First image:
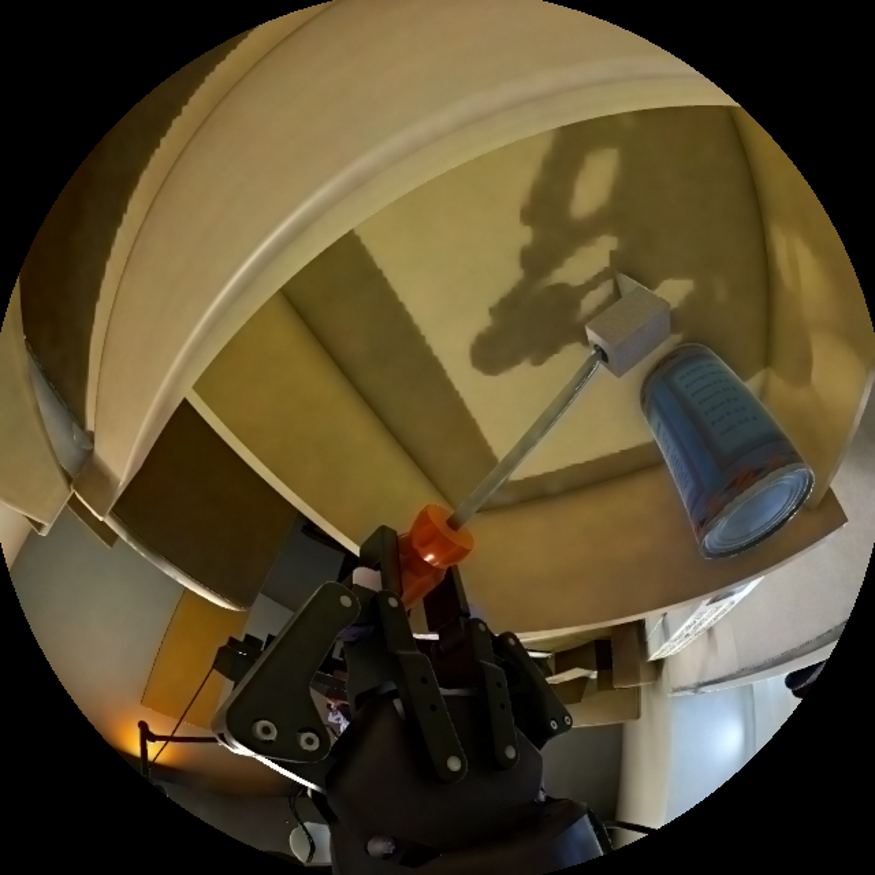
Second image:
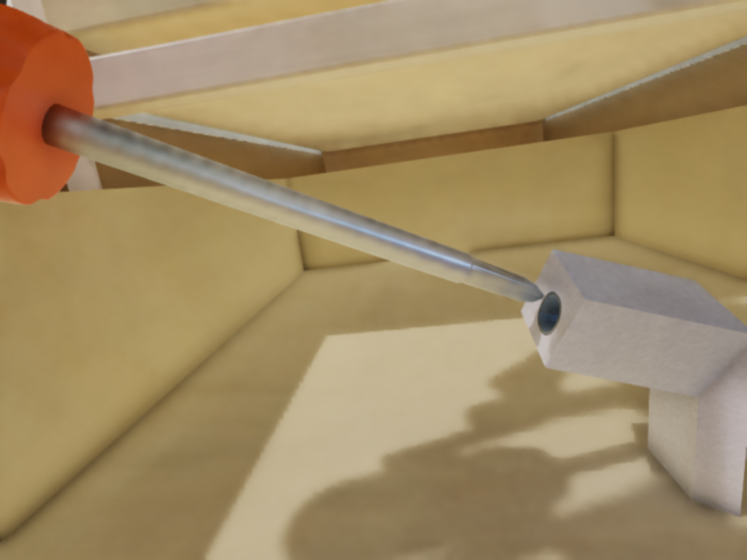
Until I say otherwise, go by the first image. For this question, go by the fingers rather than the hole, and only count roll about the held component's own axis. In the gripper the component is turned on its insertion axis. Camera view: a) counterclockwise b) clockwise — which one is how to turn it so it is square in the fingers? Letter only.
a
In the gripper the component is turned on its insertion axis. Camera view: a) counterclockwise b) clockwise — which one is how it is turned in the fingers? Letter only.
b
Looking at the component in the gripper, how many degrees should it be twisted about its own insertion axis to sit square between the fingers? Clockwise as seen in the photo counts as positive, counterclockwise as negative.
-17°
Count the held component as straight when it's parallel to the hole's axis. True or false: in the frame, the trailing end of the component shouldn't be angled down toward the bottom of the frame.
True
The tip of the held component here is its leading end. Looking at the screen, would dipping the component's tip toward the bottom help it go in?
Yes
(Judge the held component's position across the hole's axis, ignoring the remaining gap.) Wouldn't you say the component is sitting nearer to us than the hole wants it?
Yes
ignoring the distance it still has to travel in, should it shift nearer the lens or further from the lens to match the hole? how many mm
further from the lens, 4.0 mm
